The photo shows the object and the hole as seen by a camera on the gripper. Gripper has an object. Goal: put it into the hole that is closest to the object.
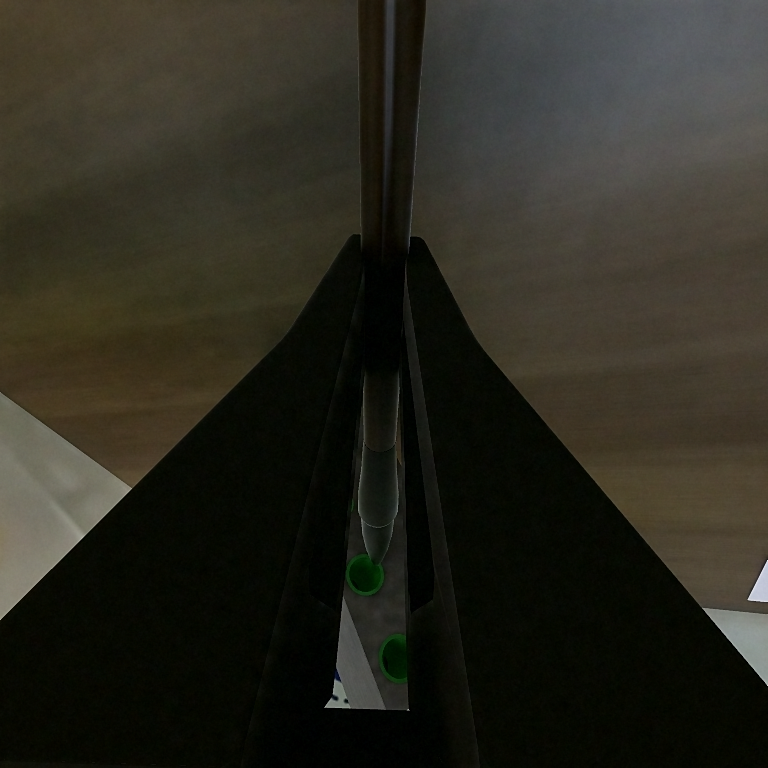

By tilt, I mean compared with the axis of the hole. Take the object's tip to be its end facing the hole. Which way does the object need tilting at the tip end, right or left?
Left
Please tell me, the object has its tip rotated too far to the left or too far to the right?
Too far to the right.
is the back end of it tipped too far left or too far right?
left
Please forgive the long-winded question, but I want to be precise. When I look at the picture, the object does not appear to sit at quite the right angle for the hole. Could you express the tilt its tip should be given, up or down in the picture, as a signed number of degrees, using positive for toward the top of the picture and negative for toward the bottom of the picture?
+8°
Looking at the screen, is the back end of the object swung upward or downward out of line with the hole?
upward
